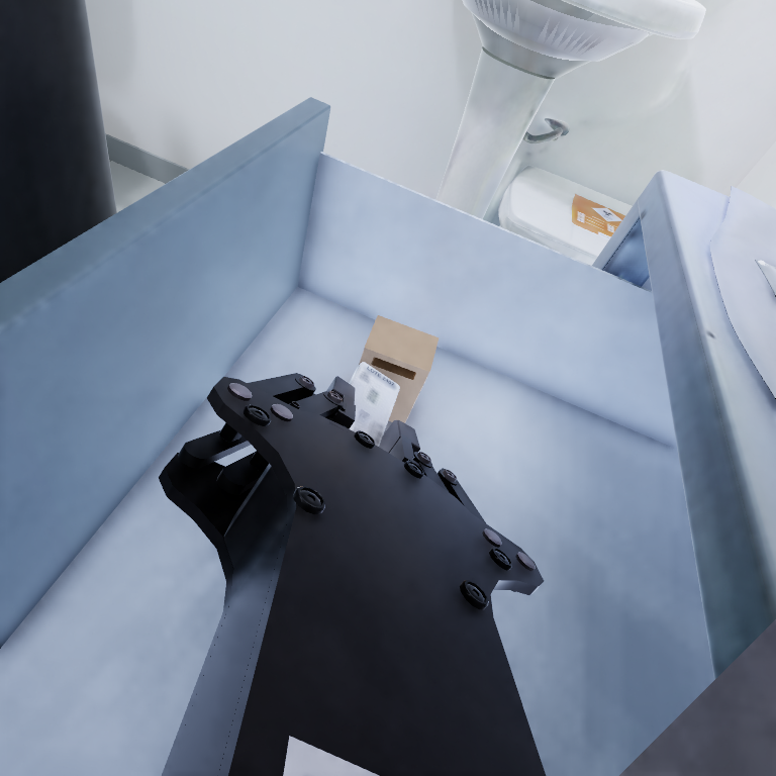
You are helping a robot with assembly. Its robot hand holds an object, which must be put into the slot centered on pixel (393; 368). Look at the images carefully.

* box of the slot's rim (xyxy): [370, 356, 416, 380]
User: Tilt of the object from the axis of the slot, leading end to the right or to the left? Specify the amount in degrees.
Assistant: right, 2°
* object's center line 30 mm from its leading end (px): (359, 422)
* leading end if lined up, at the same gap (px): (387, 388)
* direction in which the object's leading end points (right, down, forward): [0.23, -0.60, 0.77]
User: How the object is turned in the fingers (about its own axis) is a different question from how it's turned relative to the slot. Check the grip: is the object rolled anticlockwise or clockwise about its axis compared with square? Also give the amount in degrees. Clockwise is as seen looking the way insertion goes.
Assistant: anticlockwise, 2°
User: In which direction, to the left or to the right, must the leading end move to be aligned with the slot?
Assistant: right
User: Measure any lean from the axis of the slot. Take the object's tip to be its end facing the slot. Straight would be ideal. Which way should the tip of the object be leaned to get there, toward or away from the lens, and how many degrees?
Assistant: Toward the lens, 6°
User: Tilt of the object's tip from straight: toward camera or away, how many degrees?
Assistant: Away, 6°
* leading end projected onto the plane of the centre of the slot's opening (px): (386, 356)
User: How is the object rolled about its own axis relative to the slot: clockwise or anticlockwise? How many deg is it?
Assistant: clockwise, 15°
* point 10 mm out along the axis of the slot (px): (388, 383)
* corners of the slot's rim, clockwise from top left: (373, 356), (416, 372), (413, 380), (370, 364)
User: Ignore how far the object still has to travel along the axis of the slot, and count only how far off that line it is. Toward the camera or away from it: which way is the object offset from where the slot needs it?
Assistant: Toward
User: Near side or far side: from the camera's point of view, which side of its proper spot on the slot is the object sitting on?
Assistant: Near side
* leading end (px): (379, 376)
